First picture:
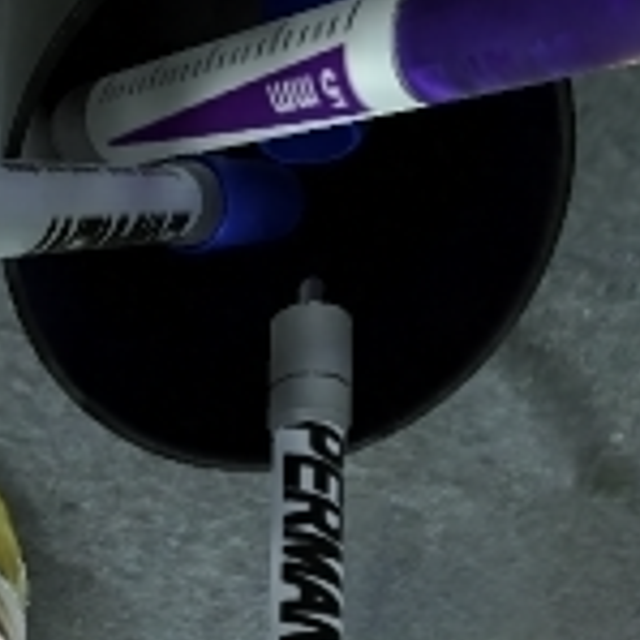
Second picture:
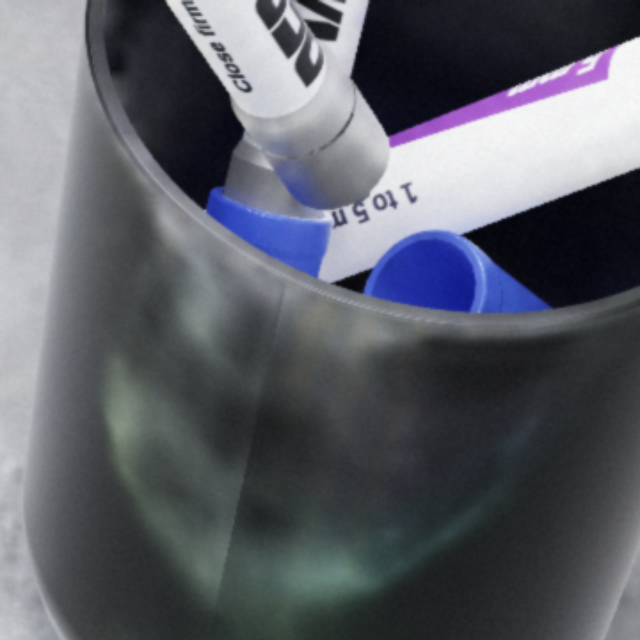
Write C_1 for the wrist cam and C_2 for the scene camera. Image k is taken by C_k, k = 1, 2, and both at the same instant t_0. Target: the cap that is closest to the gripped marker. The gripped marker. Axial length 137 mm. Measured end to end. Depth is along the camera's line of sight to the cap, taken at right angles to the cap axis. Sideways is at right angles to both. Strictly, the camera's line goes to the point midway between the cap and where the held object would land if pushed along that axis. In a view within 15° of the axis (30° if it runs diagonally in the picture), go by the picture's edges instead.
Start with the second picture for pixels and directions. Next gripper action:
Tilt the gripped marker's tail end 11.9° toward the bottom of the picture, pivoting on its leading end. Shift the gripped marker 5 mm toward the bottom of the picture and 1 mm away from the viewer. Then guide it straight in.
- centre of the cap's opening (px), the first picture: (309, 140)
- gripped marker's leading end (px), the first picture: (312, 278)
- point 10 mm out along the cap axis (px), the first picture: (309, 204)
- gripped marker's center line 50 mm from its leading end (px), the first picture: (306, 580)
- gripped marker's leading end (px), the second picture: (360, 196)
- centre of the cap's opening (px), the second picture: (423, 294)
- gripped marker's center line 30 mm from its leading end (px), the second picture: (267, 57)
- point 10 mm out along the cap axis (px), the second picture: (383, 266)
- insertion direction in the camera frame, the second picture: [0.44, 0.32, 0.84]
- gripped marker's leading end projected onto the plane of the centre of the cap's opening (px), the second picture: (453, 264)
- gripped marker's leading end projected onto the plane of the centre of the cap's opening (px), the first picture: (312, 124)
